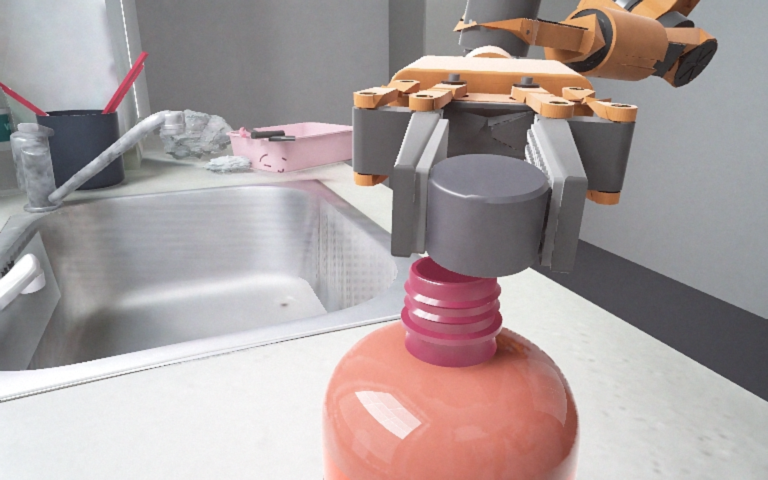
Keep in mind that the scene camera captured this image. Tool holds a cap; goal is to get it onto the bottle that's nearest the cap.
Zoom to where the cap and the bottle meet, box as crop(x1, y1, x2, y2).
crop(370, 110, 660, 400)
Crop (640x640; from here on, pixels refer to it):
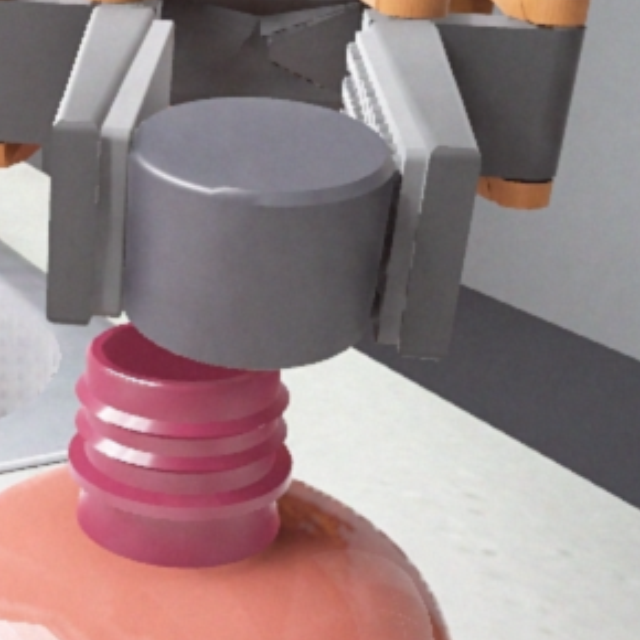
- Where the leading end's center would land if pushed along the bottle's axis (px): x=239, y=373
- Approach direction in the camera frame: [0.01, 0.95, 0.32]
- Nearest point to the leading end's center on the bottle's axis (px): x=185, y=282

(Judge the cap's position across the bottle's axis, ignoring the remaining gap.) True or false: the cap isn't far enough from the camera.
True
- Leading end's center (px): x=243, y=304
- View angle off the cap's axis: 60.4°

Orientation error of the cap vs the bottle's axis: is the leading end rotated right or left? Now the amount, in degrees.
Left, 1.7°

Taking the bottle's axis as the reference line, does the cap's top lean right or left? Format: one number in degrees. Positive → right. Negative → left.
1.7
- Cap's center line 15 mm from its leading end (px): x=256, y=173

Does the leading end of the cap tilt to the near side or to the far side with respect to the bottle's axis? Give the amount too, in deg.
Far side, 10.4°

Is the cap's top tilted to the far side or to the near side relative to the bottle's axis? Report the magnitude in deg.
Near side, 10.4°
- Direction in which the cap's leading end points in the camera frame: [0.01, 0.87, 0.49]
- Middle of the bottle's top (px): x=183, y=349
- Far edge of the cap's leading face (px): x=244, y=247
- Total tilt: 10.6°
